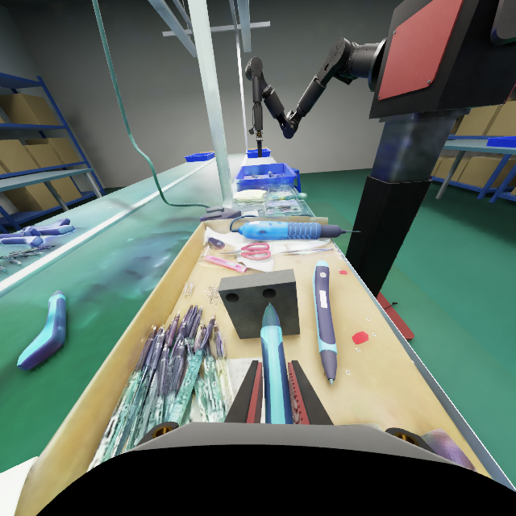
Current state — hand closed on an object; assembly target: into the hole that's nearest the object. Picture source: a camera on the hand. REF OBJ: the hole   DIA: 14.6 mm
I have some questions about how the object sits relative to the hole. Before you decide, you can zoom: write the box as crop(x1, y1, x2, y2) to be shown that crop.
crop(210, 260, 310, 360)
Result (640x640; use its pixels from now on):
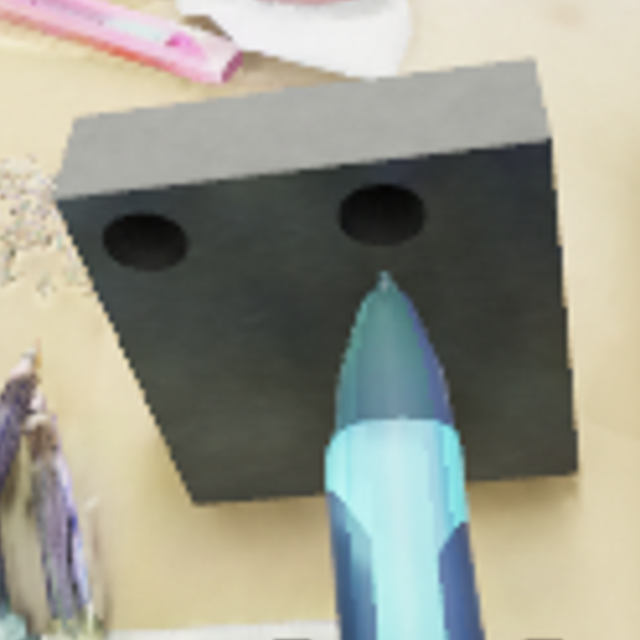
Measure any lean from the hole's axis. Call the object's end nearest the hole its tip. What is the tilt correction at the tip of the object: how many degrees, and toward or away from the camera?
4° away from the camera
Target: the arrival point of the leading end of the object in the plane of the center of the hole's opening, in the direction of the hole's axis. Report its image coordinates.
(384, 256)
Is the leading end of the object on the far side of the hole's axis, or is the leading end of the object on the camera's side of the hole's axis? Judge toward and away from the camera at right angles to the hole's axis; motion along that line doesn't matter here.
far side
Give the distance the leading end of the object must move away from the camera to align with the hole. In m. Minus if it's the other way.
-0.0099
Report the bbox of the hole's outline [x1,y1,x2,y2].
[337, 184, 427, 246]
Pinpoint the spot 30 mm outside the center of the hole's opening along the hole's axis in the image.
(388, 372)
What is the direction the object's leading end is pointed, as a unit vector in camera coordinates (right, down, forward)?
[0.02, -0.64, 0.77]
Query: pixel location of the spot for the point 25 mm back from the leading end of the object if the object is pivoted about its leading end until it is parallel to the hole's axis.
(390, 405)
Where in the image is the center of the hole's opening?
(382, 215)
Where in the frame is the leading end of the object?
(384, 273)
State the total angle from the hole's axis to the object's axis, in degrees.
4
